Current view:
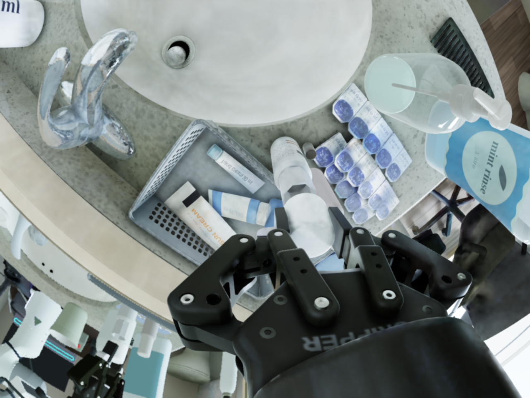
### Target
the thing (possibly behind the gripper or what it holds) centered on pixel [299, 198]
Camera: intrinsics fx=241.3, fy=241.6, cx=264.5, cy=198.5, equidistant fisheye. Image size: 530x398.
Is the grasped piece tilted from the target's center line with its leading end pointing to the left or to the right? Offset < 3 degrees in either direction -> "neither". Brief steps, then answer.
Leading end at [304, 211]
30 mm back along its center line: [310, 237]
If it were straight, that would be at [311, 236]
The difference has a component of 1.7 px to the left
At about 1.52 px/mm, that's 1.7 / 1.52 = 1.1 mm
Its back end leans asin(1.1 / 30) = 2° that way, so its leading end points to the right
Final answer: neither
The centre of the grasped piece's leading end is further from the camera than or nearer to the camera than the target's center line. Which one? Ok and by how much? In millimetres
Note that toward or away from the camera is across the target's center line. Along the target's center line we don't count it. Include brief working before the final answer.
Leading end at [304, 211], target at [299, 198]
Gap along the axis ≈ 12.2 mm
Pushed straight on, it lands at [301, 203]
Its miss has a component of 5.4 px further from the camera
Scale that way ≈ 1.07 px/mm
Offset = 5.4 / 1.07 = 5.0 mm
Final answer: further, 5.0 mm
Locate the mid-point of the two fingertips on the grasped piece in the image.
[304, 218]
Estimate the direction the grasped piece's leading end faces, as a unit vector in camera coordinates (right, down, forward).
[0.00, -0.51, 0.86]
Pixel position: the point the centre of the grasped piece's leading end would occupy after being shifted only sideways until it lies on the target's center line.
[302, 206]
